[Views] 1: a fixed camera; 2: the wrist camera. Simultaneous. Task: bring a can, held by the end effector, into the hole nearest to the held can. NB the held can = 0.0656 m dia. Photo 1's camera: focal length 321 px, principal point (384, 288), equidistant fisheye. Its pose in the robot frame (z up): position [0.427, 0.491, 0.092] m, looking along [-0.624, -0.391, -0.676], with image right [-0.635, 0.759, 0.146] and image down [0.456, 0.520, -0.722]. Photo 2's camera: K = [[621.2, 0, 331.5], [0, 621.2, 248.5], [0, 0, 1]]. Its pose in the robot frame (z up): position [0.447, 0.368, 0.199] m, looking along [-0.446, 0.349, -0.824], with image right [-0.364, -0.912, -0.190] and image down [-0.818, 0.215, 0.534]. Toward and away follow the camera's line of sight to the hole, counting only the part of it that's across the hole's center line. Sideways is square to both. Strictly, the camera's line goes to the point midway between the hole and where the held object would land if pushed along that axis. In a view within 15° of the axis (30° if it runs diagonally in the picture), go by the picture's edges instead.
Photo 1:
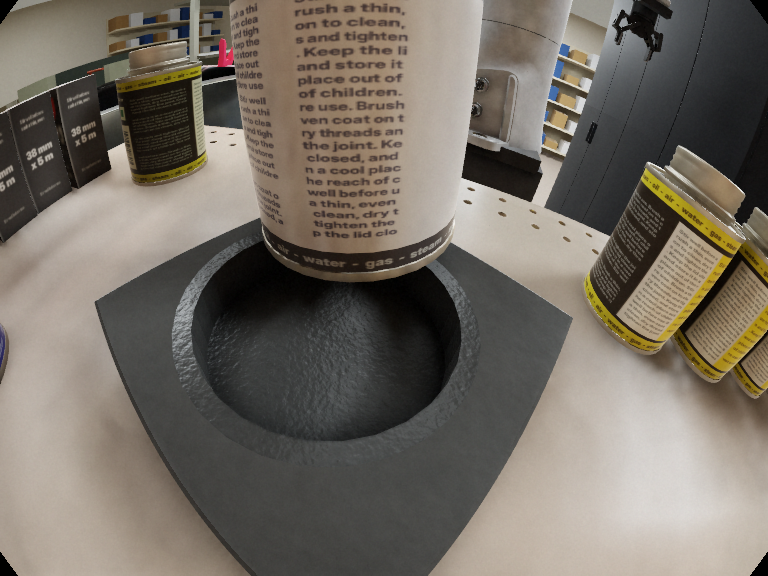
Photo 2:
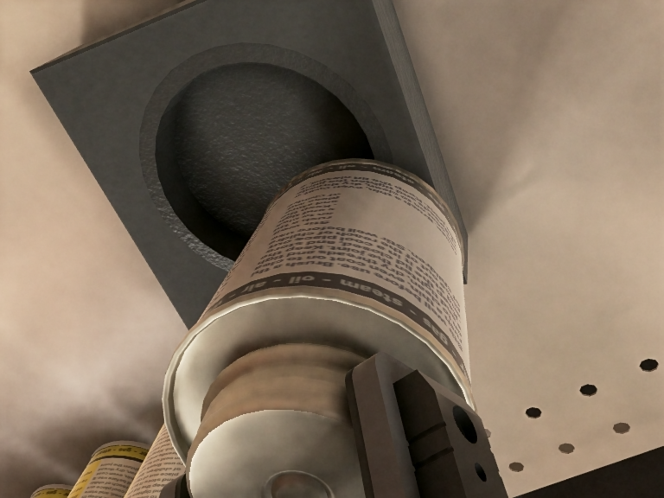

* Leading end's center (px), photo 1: (358, 216)
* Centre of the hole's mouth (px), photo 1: (326, 306)
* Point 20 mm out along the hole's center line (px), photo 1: (329, 244)
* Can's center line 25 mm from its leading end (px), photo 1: (356, 147)
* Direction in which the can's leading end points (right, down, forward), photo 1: [-0.03, 0.71, 0.70]
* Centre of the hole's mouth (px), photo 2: (263, 177)
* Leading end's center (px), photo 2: (358, 256)
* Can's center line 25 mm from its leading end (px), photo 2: (348, 296)
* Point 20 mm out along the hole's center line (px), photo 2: (244, 207)
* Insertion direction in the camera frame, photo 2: [0.19, -0.53, 0.82]
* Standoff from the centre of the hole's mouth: 5 mm
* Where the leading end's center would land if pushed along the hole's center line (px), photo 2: (360, 248)
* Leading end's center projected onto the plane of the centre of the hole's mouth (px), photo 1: (356, 228)
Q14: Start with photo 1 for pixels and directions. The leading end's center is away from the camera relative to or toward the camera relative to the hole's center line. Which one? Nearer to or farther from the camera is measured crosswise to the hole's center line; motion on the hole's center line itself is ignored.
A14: Away
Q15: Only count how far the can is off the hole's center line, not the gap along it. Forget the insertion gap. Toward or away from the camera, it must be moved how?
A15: Toward the camera
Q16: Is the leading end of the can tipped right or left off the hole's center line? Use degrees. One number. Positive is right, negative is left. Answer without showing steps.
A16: 7
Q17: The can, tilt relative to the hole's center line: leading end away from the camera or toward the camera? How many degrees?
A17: 1° away
